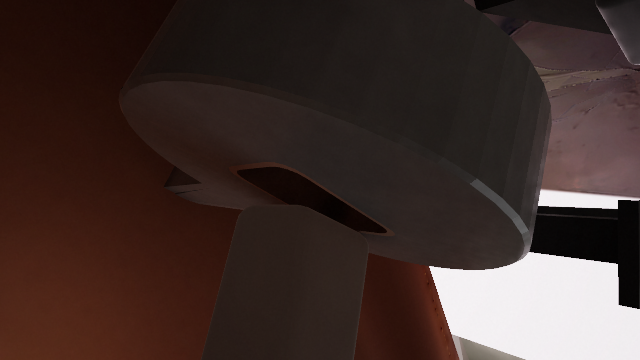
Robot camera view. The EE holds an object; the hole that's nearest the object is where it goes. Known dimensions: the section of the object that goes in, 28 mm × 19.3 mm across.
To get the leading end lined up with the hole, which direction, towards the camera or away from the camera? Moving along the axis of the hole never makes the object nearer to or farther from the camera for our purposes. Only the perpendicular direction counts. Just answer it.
Towards
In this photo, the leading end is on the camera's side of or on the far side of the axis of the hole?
Far side
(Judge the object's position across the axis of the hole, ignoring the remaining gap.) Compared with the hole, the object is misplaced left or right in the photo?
Right
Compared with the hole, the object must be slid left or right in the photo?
Left
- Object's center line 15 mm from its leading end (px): (296, 288)
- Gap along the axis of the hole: 0.0020 m
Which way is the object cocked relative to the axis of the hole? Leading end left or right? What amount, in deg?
Left, 10°
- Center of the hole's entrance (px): (312, 203)
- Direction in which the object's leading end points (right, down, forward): [0.18, -0.94, 0.30]
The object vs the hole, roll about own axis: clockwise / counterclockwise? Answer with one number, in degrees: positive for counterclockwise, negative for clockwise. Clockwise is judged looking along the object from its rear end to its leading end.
-13
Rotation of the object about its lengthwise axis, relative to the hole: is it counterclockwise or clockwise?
Clockwise
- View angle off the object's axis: 79°
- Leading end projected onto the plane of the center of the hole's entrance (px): (313, 210)
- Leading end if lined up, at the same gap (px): (308, 212)
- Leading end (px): (309, 218)
